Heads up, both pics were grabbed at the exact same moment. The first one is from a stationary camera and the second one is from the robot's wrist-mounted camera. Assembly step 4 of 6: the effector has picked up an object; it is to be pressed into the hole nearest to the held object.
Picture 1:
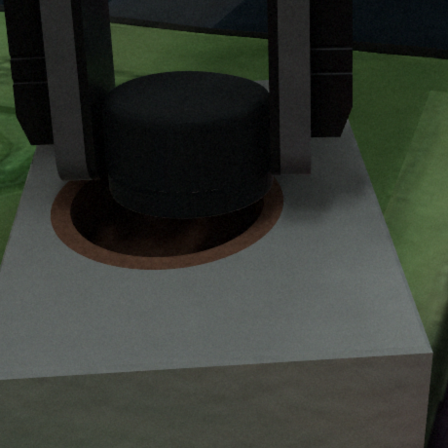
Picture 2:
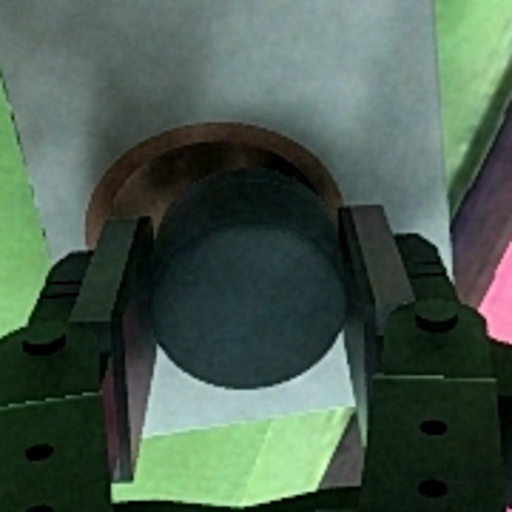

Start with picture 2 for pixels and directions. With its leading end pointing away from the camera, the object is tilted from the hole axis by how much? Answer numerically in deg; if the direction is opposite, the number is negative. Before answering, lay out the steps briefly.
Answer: Leading end at (246, 246)
10 mm back along its center line: (248, 282)
If it were straight, that would be at (248, 288)
The difference has a component of 6.0 px towards the camera
At about 5.12 px/mm, that's 6.0 / 5.12 = 1.2 mm
Its tail end leans asin(1.2 / 10) = 7° that way, so its leading end points away from the camera
=> 7
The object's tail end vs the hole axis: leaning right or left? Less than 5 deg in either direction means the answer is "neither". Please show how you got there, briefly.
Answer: Leading end at (246, 246)
10 mm back along its center line: (248, 282)
If it were straight, that would be at (248, 288)
The difference has a component of 0.2 px left
At about 6.59 px/mm, that's 0.2 / 6.59 = 0.0 mm
Its tail end leans asin(0.0 / 10) = 0° that way
=> neither
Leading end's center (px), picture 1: (192, 185)
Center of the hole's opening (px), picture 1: (167, 201)
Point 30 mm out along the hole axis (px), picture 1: (155, 47)
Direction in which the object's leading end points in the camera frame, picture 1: [0.02, 0.93, 0.38]
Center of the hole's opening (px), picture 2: (216, 231)
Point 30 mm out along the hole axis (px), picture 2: (218, 368)
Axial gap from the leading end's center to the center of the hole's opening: 3.5 mm
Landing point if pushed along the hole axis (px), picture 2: (245, 232)
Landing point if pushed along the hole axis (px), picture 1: (193, 202)
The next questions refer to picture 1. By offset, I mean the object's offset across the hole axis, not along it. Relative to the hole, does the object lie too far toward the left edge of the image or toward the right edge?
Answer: It lies too far toward the right edge.
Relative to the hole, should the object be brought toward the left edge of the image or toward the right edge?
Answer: It should be brought toward the left edge.
